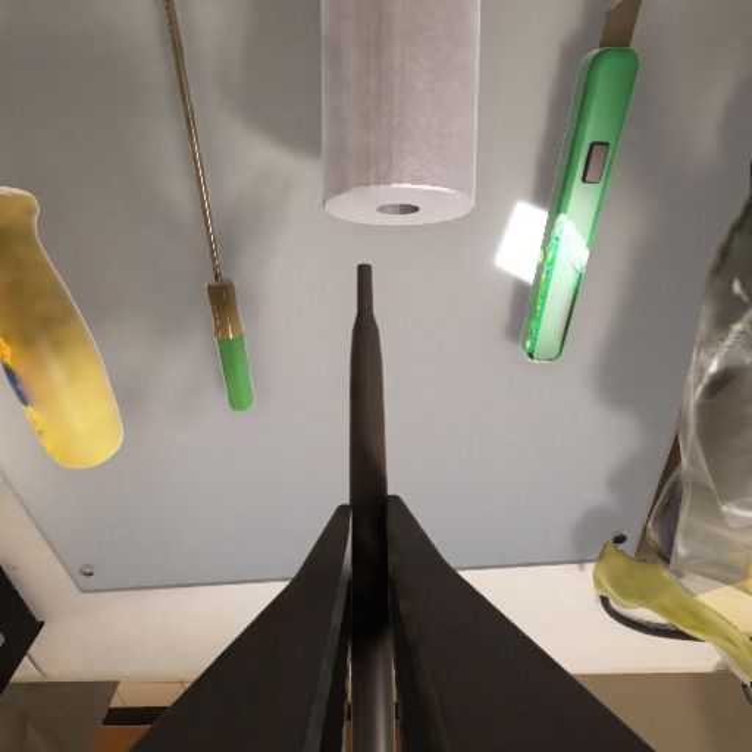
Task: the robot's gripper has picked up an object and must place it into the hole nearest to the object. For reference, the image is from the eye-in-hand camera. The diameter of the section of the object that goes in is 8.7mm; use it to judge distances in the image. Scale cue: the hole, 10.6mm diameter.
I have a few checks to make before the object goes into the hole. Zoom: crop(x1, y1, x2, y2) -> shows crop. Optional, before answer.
crop(260, 160, 510, 410)
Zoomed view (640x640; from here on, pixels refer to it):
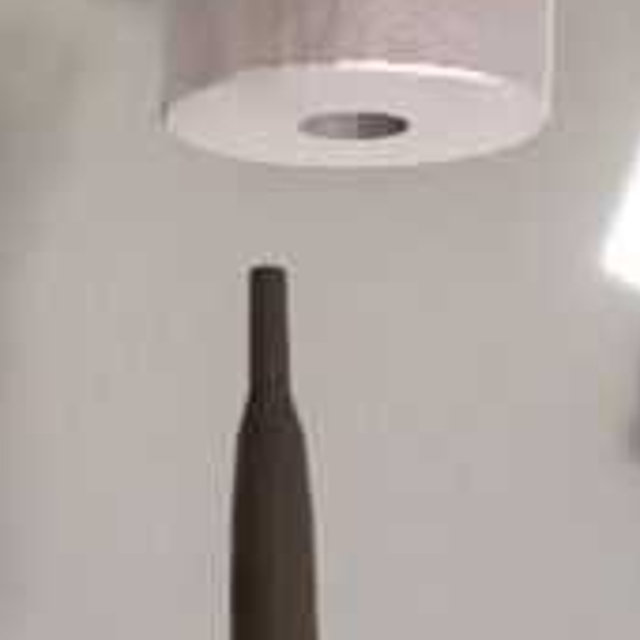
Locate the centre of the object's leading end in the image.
(267, 273)
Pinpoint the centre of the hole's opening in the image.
(353, 126)
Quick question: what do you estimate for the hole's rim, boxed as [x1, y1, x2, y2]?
[298, 112, 409, 139]
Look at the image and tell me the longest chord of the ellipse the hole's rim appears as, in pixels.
112 px
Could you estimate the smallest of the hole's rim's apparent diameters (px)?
28 px
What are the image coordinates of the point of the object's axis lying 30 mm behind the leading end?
(272, 558)
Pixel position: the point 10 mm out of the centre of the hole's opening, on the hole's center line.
(352, 234)
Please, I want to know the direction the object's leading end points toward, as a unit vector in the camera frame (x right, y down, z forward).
[-0.02, -0.98, 0.21]
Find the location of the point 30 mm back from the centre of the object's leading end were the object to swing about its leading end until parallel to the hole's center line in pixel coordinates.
(267, 562)
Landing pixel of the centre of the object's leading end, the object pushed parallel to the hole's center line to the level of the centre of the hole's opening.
(268, 145)
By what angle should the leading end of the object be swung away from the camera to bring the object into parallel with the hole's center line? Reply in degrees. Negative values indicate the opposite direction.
-19
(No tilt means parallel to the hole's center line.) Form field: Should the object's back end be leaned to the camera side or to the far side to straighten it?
The back end should be leaned 19° to the far side.
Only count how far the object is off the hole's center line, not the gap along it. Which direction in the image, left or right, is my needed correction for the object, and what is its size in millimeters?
Right, 8.4 mm
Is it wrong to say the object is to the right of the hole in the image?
Yes
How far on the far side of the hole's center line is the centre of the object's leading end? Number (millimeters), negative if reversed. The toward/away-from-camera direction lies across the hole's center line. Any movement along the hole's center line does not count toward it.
+7.8
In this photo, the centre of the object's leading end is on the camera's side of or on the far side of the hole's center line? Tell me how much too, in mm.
far side, 7.8 mm
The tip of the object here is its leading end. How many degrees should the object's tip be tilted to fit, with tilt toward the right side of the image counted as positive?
2°
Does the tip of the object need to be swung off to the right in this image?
Yes.
